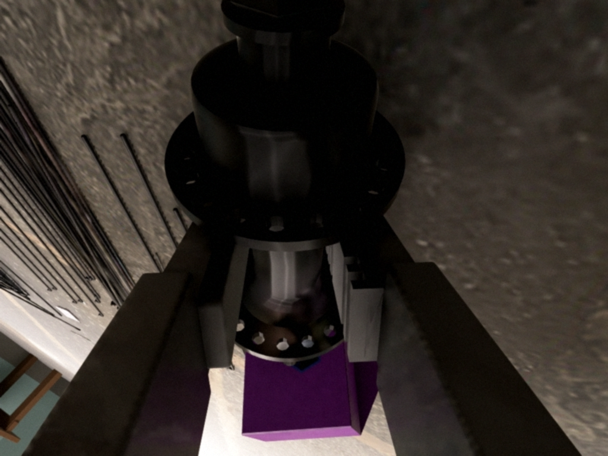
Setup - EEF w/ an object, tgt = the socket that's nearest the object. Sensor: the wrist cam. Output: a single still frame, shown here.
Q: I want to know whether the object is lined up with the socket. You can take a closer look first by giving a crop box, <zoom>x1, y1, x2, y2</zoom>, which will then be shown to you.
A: <zoom>210, 280, 360, 430</zoom>
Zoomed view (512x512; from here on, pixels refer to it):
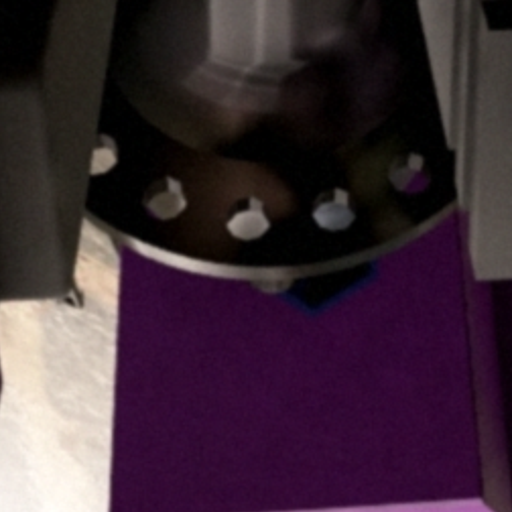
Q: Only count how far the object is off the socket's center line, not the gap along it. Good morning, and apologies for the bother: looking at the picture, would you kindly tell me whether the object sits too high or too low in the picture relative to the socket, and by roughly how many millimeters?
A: Too low, by 4.5 mm
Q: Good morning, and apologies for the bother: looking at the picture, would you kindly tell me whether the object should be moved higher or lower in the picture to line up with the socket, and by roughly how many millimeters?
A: Higher, by 4.5 mm
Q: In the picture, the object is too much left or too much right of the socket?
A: Too much left
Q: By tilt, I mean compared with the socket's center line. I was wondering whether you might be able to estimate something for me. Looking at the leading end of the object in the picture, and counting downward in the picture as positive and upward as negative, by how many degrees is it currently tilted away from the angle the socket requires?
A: +6°
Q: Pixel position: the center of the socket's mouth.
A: (315, 241)
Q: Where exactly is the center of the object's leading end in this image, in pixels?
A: (273, 262)
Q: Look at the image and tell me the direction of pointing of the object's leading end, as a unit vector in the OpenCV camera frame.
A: [-0.02, 0.63, 0.78]
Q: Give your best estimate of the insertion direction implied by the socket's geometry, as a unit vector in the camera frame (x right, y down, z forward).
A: [0.23, 0.53, 0.82]
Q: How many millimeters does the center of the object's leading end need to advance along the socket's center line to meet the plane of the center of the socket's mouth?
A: 9.2 mm
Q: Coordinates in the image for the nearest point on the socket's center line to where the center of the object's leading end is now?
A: (296, 219)
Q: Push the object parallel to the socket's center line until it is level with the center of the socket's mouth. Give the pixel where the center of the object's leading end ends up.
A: (293, 282)
